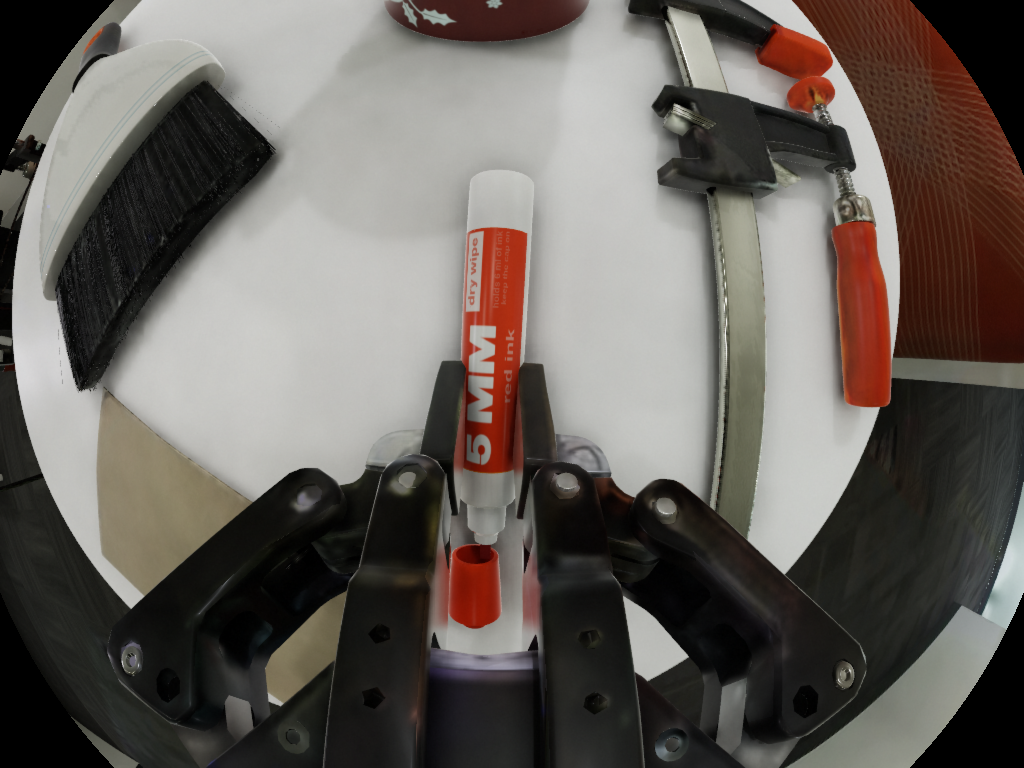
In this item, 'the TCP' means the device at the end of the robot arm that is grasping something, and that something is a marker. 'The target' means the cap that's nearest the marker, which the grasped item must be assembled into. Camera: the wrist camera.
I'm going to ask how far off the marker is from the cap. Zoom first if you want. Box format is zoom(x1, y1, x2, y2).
zoom(420, 460, 560, 600)
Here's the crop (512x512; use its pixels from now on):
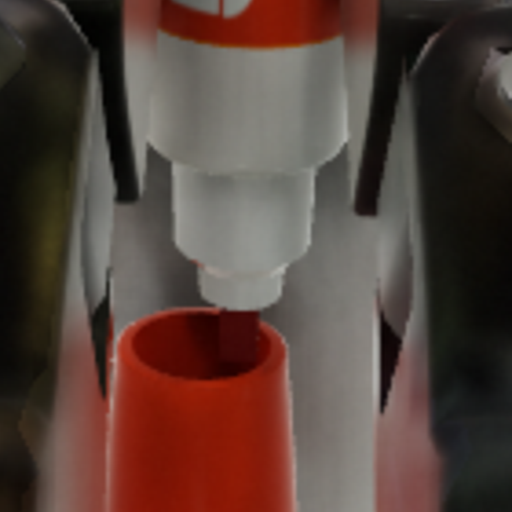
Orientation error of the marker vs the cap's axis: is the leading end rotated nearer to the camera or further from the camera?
further
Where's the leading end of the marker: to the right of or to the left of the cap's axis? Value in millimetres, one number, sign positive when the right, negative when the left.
+3.2
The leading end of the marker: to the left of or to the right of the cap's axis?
right
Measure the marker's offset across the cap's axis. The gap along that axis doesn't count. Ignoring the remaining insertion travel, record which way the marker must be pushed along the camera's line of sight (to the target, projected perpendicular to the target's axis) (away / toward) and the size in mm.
Away, 2.1 mm
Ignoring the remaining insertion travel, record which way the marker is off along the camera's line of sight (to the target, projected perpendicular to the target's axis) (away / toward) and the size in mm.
Toward, 2.1 mm
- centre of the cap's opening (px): [201, 344]
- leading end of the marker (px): [238, 351]
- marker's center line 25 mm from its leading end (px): [246, 85]
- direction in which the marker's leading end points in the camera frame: [-0.05, 0.99, 0.11]
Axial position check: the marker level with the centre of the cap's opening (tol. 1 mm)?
yes
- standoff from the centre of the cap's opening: 0.6 mm
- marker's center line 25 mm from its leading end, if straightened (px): [245, 81]
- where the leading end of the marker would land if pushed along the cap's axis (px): [238, 358]
